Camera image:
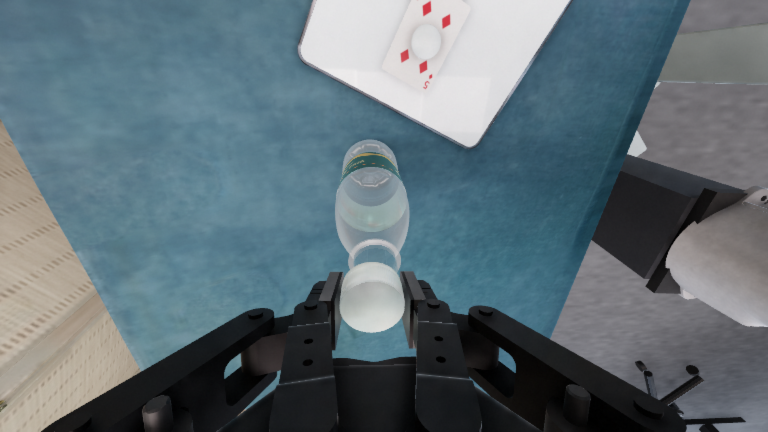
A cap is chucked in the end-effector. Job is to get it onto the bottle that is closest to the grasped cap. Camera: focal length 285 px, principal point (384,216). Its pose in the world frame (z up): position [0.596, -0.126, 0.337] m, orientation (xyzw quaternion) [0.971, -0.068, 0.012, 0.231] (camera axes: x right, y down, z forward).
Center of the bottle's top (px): (375,281)
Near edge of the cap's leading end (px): (370,261)
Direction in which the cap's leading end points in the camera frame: [-0.06, -0.40, 0.91]
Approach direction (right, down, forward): [-0.05, -0.45, 0.89]
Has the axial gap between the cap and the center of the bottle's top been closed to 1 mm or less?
No
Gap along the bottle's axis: 4.5 mm
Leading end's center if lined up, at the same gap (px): (375,286)
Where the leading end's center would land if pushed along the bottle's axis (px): (371,280)
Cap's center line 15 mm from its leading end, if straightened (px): (372,307)
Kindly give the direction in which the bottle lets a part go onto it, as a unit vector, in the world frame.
[0.00, 0.00, -1.00]
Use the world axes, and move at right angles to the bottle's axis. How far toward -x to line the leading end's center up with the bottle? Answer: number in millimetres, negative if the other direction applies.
-2.1
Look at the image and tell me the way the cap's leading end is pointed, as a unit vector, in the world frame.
[-0.01, -0.05, -1.00]
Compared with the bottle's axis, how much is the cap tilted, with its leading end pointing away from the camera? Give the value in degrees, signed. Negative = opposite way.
3
